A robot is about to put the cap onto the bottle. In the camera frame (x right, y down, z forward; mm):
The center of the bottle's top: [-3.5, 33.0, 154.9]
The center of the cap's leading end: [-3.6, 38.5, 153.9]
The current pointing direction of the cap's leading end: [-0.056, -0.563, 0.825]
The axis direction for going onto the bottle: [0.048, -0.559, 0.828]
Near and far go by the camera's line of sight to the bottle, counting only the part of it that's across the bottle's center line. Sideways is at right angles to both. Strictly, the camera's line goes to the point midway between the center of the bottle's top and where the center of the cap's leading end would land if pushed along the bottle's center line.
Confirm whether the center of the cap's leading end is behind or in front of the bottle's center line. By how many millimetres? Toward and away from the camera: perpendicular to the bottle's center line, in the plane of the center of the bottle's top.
behind, 4 mm
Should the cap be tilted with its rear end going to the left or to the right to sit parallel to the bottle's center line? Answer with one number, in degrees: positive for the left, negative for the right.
6
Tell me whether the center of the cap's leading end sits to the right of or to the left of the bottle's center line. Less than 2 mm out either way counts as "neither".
neither
